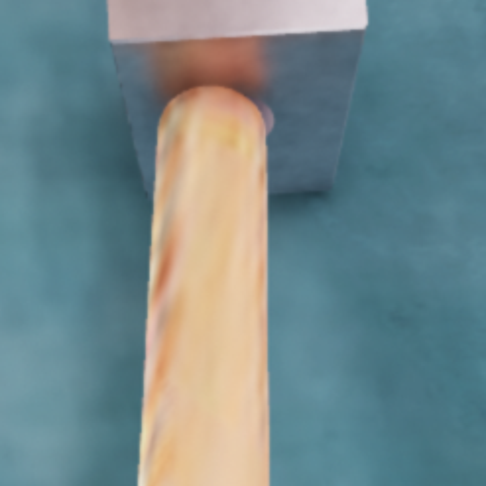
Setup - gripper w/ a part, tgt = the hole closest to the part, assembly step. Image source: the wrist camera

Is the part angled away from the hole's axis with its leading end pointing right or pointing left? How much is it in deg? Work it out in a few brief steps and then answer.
Leading end at (211, 129)
50 mm back along its center line: (209, 293)
If it were straight, that would be at (223, 330)
The difference has a component of 11.7 px left
At about 4.34 px/mm, that's 11.7 / 4.34 = 2.7 mm
Its rear end leans asin(2.7 / 50) = 3° that way, so its leading end points right
Answer: 3 degrees right

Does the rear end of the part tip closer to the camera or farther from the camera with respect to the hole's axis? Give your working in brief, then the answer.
If it were straight, the part would be seen about 61° from end-on
It's seen about 41° from end-on
Its rear end leans 61 - 41 = 20° closer to the camera, so its leading end points farther from the camera
Answer: Closer

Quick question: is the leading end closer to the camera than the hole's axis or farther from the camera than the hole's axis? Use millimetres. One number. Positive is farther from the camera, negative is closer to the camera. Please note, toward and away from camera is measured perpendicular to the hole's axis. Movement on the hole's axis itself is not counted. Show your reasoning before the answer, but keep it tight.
Leading end at (211, 129), hole at (218, 124)
Gap along the axis ≈ 4.3 mm
Pushed straight in, it lands at (211, 112)
Its miss has a component of 12.7 px closer to the camera
Scale that way ≈ 2.21 px/mm
Offset = 12.7 / 2.21 = 5.7 mm
Answer: -5.7
